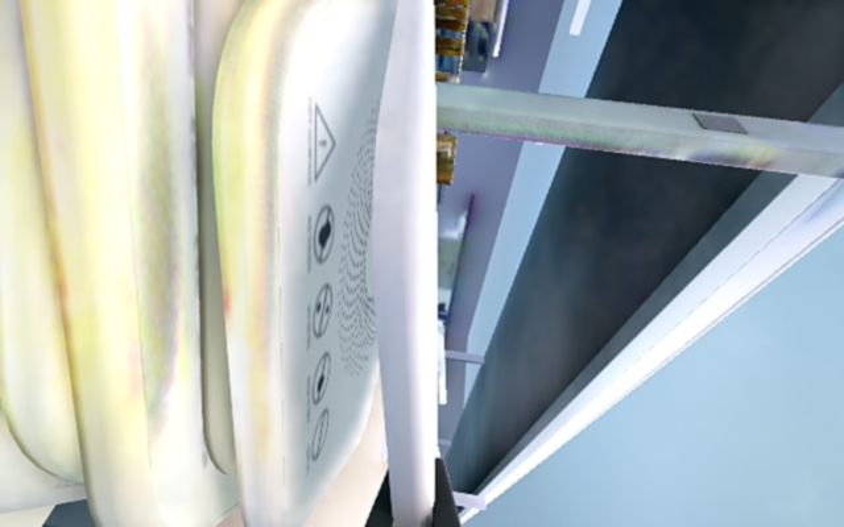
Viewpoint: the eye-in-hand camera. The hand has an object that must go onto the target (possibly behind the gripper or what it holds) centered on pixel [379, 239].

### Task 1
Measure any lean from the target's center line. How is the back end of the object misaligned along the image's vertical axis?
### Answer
Tilted up

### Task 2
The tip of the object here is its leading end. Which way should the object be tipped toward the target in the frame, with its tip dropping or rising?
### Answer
rising

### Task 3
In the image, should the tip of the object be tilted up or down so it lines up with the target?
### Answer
up

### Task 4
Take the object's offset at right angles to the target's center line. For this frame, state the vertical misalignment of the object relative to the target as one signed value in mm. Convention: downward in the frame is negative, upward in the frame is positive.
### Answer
-15 mm

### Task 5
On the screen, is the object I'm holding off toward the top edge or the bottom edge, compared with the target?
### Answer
bottom
